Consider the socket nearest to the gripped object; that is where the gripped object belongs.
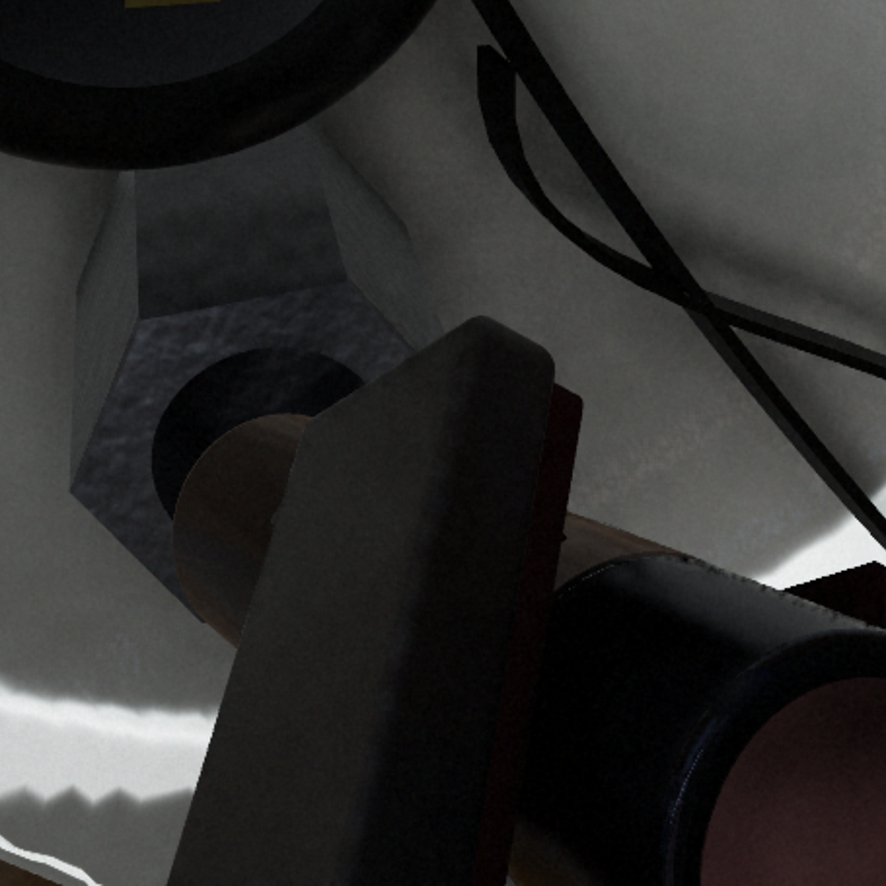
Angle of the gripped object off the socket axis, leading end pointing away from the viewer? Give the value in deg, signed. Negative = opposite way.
21
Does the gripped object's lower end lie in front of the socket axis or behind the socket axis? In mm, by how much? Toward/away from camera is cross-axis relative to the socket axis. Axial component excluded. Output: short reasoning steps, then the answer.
Leading end at [276, 527], socket at [272, 456]
Gap along the axis ≈ 11.0 mm
Pushed straight in, it lands at [265, 451]
Its miss has a component of 5.8 px toward the viewer
Scale that way ≈ 10.2 px/mm
Offset = 5.8 / 10.2 = 0.6 mm
Final answer: 0.6 mm in front
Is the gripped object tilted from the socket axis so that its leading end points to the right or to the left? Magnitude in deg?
16 deg left
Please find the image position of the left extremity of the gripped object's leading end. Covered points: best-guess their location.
[168, 553]
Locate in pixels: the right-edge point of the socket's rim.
[391, 436]
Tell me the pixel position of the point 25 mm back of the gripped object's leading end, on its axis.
[391, 595]
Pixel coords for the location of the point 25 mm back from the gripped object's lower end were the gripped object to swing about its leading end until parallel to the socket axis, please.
[308, 747]
